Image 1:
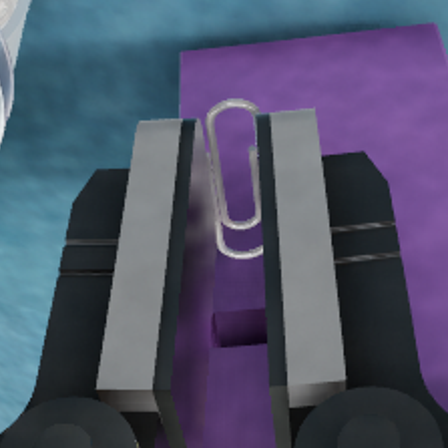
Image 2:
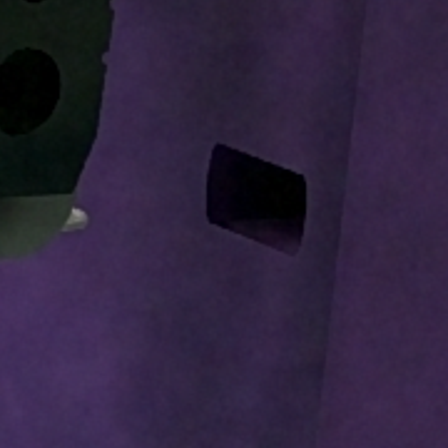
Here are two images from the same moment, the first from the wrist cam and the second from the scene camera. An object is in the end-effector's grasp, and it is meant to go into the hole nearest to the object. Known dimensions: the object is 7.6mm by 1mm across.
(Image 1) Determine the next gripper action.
Twist the object 3° clockwise, as seen from its rear end. Then slide it straight in.
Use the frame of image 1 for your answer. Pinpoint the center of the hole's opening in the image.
[252, 326]
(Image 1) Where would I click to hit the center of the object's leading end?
[247, 256]
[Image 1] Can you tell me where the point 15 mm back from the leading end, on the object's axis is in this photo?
[237, 182]
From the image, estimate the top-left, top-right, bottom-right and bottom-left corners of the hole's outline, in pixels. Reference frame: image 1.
[208, 312], [295, 305], [298, 340], [208, 348]
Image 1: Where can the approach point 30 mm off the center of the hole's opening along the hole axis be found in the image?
[233, 193]
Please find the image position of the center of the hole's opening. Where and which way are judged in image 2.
[255, 199]
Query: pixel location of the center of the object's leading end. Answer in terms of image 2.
[79, 215]
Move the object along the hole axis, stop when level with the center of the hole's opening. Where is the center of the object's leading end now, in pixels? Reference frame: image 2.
[250, 205]
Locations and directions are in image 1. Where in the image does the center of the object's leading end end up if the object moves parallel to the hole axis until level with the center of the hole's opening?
[256, 322]
